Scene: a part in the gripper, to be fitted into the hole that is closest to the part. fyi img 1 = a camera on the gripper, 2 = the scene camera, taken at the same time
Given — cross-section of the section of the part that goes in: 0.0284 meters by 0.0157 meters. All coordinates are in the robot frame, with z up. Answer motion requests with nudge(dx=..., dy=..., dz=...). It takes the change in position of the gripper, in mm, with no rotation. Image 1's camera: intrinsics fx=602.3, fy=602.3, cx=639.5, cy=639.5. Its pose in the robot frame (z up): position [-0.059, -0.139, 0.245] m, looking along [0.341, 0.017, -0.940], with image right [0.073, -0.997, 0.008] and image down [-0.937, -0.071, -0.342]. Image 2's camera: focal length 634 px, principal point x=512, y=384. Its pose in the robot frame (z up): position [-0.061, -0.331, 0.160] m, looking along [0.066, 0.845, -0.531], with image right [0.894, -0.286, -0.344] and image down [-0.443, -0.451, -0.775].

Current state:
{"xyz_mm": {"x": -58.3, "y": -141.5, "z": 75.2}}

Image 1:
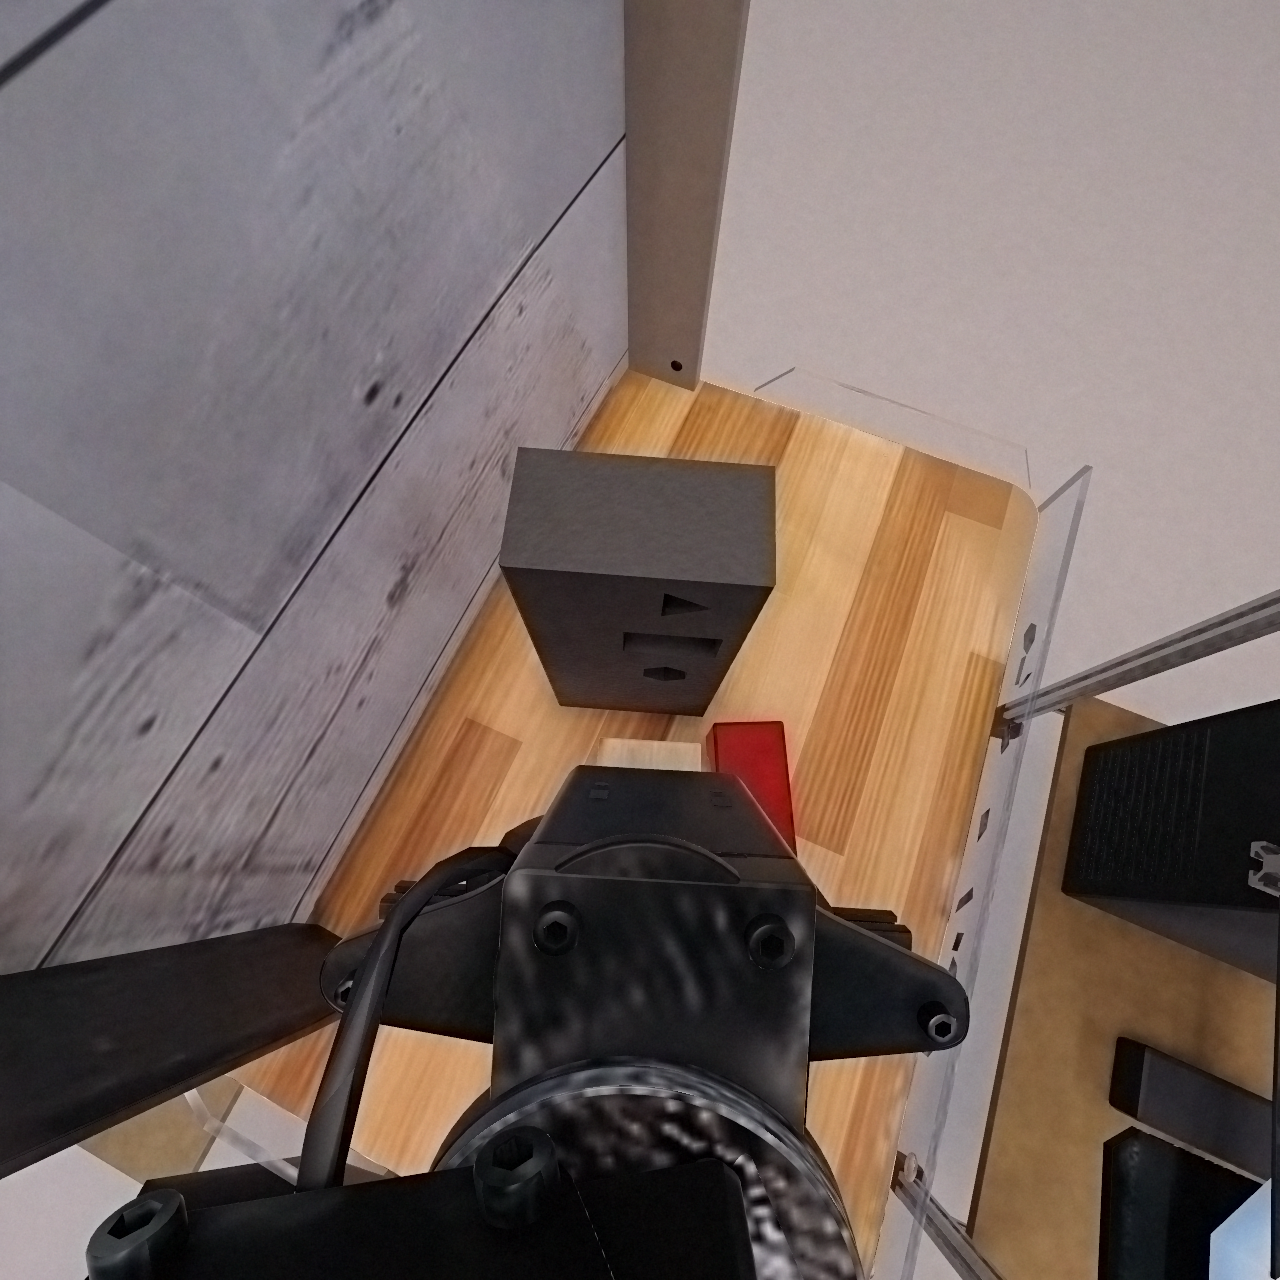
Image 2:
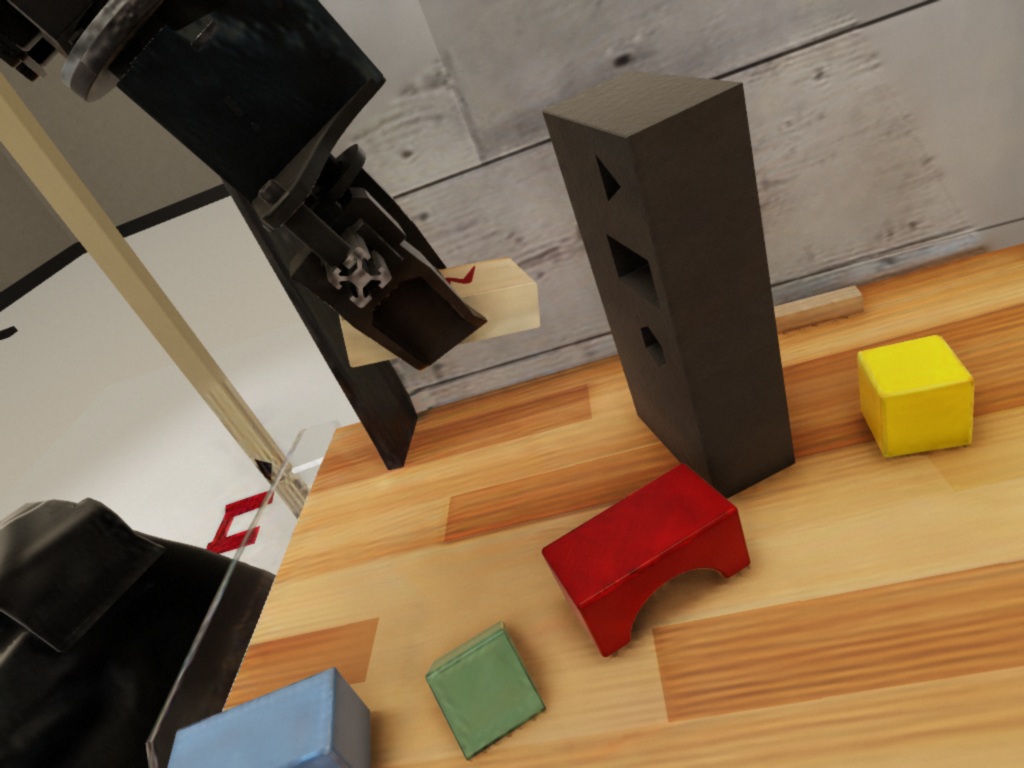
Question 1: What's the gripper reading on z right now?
75.2 mm
